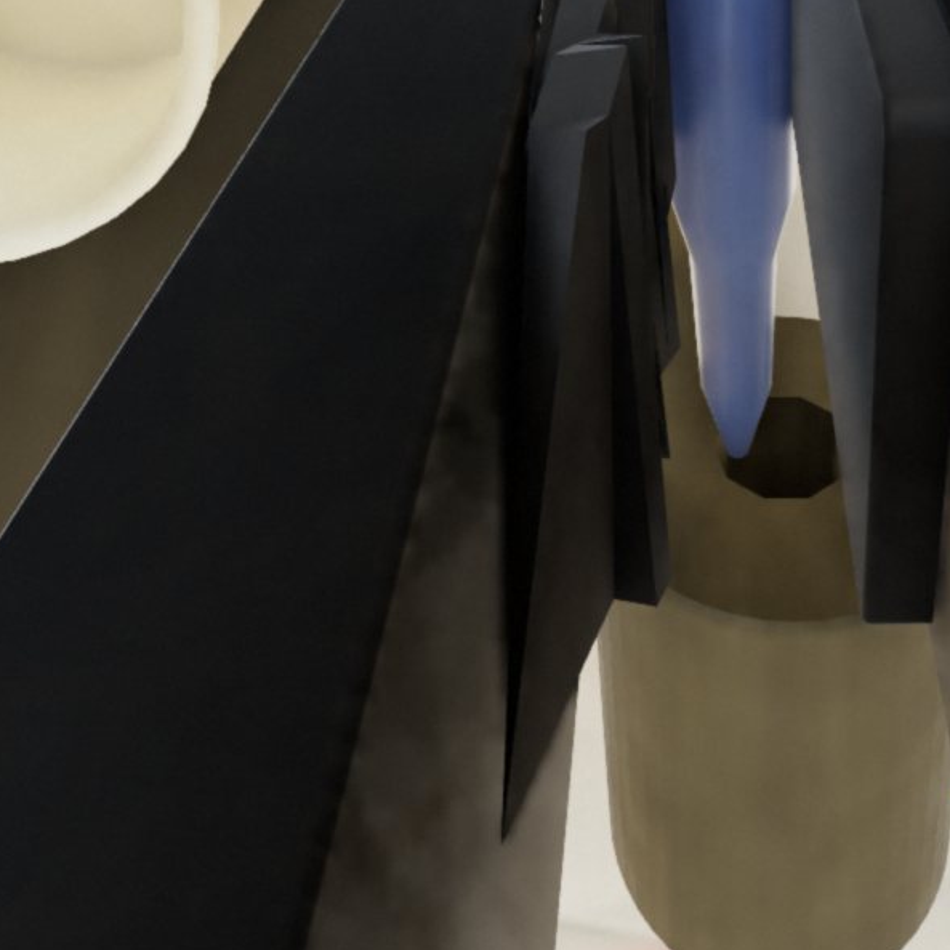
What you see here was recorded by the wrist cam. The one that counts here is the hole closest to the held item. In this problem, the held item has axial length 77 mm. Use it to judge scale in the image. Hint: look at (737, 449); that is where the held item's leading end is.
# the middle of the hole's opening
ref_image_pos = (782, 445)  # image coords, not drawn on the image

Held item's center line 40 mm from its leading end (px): (727, 42)
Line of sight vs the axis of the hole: 45°
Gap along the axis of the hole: 3 mm
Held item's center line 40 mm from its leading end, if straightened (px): (735, 34)
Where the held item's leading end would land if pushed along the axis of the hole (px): (738, 476)
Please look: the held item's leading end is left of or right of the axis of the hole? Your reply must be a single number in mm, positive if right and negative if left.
-4
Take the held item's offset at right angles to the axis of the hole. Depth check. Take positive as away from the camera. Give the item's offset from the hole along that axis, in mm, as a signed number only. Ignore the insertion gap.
-4
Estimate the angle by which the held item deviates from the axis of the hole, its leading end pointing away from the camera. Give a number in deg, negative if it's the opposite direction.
2
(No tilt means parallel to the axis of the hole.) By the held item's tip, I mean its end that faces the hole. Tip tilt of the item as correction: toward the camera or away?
As correction, the tip should be tilted 2° toward the camera.
